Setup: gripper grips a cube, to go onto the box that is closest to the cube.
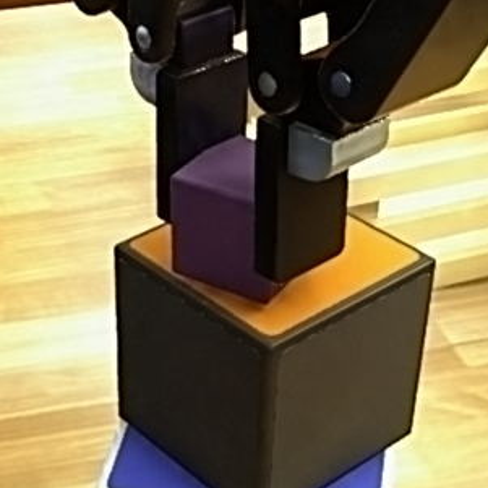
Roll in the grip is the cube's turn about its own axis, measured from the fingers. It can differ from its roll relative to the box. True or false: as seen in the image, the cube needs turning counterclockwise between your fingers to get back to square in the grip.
False

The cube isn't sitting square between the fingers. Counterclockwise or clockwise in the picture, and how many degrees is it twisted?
Counterclockwise, 16°

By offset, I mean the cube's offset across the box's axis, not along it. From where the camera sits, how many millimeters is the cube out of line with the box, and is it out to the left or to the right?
5.9 mm, to the left

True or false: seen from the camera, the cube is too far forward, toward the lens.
True

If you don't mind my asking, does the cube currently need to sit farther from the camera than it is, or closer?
farther

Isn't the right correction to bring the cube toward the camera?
No

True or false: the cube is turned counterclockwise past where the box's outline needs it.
True

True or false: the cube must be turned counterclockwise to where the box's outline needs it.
False
